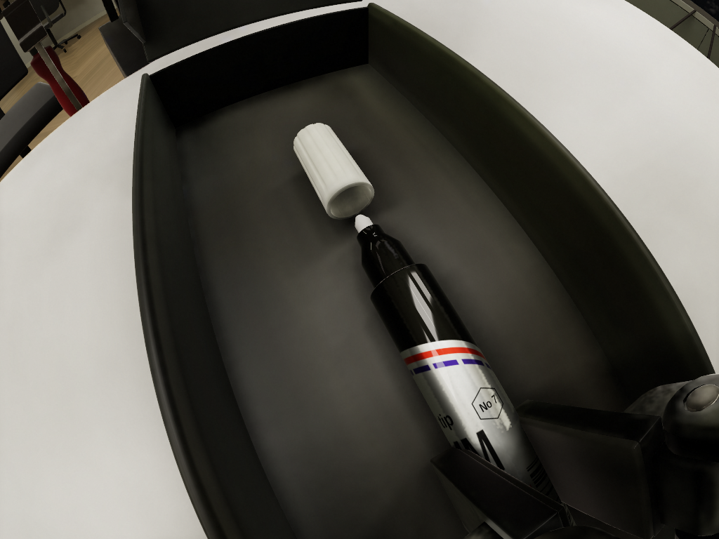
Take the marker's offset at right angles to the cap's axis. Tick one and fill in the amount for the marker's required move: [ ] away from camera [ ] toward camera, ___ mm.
Toward camera, 1.5 mm
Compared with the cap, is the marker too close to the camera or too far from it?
Too far
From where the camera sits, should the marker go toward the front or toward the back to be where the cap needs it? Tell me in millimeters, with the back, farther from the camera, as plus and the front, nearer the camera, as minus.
-1.5 mm
